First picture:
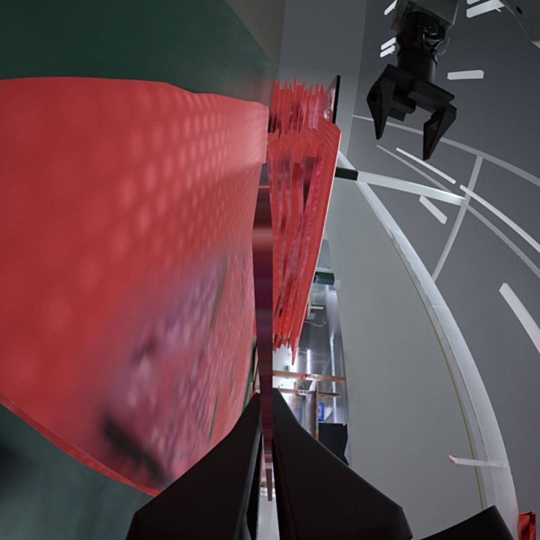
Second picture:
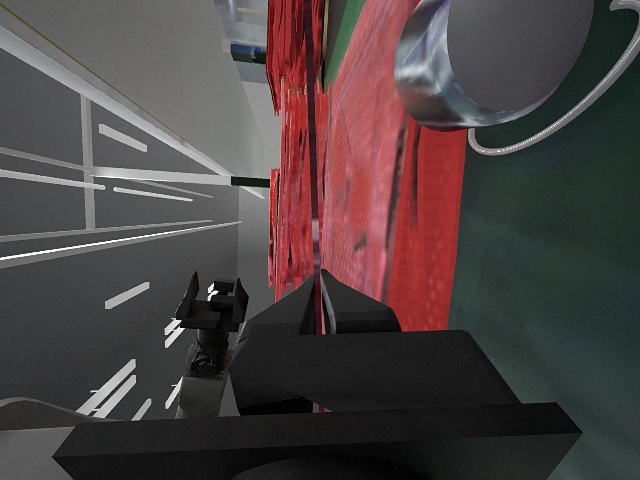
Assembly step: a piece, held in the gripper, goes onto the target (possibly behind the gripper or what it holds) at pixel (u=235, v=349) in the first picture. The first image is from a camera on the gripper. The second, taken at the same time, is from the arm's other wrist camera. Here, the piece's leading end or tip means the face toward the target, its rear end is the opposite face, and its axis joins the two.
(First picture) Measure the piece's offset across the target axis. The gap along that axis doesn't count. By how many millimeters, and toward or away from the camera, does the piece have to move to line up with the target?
8.5 mm toward the camera.
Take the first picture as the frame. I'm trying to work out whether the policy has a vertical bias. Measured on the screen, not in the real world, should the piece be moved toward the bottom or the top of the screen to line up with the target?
Top
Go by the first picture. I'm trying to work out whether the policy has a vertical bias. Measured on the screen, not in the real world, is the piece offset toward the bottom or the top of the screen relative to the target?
Bottom
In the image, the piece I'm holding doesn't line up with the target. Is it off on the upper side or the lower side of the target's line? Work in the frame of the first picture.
lower
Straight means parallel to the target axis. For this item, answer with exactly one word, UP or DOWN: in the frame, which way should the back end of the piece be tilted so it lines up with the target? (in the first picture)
DOWN
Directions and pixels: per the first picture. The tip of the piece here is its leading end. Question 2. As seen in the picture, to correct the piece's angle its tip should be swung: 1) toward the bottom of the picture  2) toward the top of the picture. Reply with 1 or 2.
2
